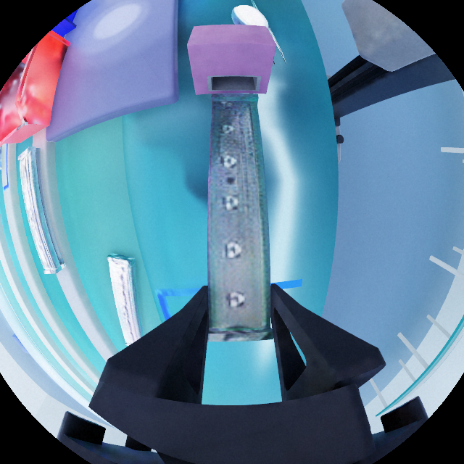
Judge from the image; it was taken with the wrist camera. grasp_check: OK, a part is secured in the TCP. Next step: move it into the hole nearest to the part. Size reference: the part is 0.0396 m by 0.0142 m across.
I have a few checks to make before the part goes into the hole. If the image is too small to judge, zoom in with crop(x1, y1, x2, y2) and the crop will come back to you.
crop(110, 10, 350, 250)
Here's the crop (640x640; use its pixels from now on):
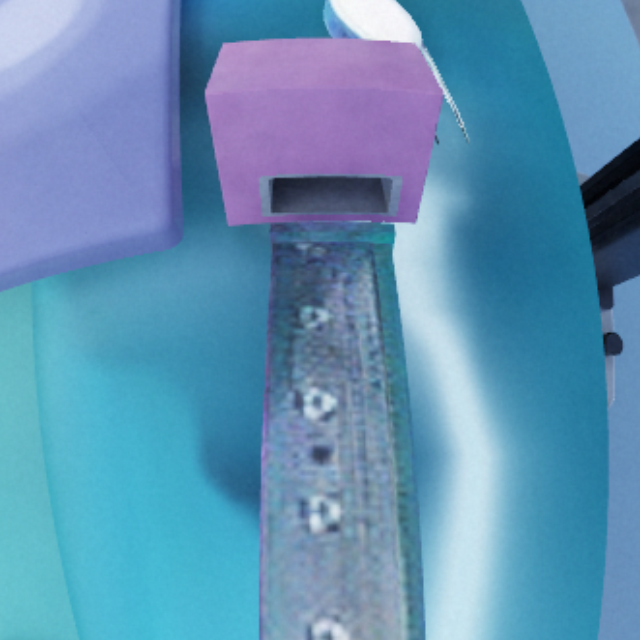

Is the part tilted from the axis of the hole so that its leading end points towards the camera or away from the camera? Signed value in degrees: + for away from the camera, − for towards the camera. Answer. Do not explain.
0

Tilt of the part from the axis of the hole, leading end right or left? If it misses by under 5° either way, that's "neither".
neither

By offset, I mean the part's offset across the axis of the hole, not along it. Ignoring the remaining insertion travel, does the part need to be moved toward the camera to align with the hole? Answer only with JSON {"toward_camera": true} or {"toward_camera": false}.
{"toward_camera": true}

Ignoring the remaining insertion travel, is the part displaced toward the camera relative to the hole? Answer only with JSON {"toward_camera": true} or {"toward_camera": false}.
{"toward_camera": false}

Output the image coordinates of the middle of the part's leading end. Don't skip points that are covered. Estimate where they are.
(332, 235)

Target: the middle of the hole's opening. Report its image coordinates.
(330, 194)

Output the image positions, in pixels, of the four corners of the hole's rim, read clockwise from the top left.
(268, 178), (393, 178), (387, 213), (271, 213)

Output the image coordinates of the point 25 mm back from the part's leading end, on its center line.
(334, 285)

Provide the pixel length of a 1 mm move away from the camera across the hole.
2.1

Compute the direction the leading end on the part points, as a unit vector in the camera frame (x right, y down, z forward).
[-0.01, -0.99, 0.16]

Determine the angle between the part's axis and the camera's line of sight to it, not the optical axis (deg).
40

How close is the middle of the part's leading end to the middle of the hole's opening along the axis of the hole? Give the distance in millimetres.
21.1 mm

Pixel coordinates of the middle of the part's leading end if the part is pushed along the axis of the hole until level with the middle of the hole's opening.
(329, 200)
